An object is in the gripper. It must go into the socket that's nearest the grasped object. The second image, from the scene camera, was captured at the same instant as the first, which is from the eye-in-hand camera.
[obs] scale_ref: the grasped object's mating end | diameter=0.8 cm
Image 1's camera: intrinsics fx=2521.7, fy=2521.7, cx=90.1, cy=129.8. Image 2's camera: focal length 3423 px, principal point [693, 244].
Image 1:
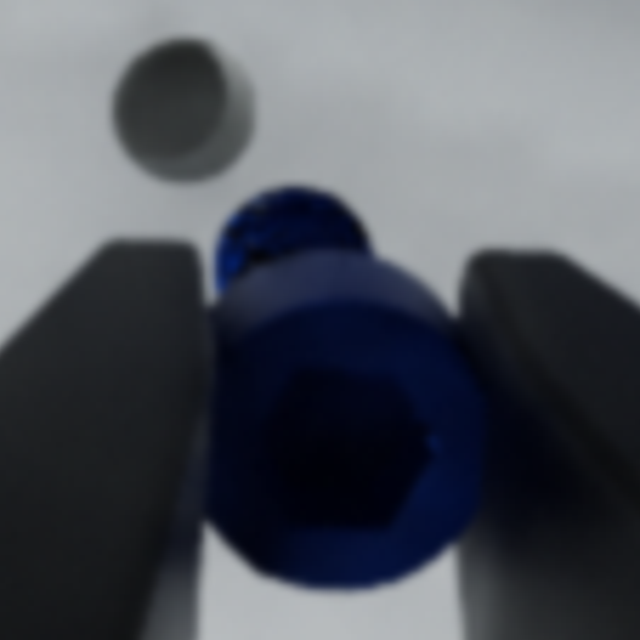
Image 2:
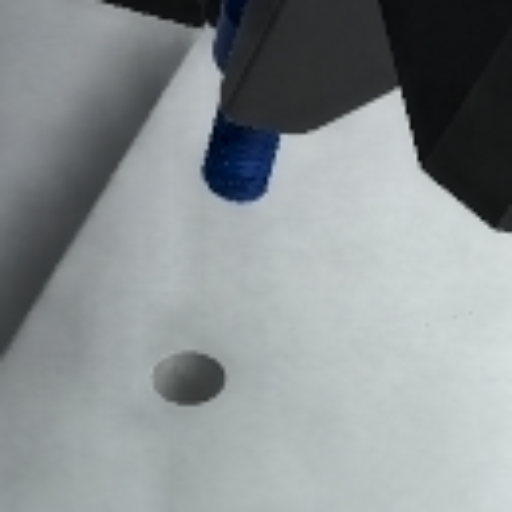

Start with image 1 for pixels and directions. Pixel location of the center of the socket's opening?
[186, 110]
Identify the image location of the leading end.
[292, 259]
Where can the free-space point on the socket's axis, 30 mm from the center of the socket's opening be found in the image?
[255, 153]
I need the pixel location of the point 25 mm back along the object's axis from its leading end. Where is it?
[335, 423]
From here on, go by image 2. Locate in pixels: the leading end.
[234, 179]
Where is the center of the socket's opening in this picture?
[188, 377]
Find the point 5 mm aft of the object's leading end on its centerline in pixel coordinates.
[241, 150]
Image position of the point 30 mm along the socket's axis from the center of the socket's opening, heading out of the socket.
[192, 203]
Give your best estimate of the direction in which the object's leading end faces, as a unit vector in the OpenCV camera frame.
[-0.27, 0.66, 0.70]
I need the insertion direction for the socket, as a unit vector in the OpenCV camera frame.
[-0.12, 0.72, 0.69]
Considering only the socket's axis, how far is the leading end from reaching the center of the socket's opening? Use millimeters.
31.6 mm
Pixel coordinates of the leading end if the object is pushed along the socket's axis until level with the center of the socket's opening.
[227, 362]
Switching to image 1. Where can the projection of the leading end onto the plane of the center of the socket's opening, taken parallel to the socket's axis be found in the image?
[212, 193]
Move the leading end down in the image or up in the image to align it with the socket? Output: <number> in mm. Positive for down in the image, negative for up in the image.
-5.3
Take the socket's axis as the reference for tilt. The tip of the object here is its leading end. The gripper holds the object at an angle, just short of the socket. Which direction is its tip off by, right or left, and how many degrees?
Right, 5 degrees
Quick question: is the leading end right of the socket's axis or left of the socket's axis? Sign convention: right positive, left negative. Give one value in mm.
1.7
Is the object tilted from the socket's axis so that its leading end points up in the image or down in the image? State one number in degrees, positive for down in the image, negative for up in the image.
-8
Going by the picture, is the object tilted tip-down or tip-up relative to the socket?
tip-up
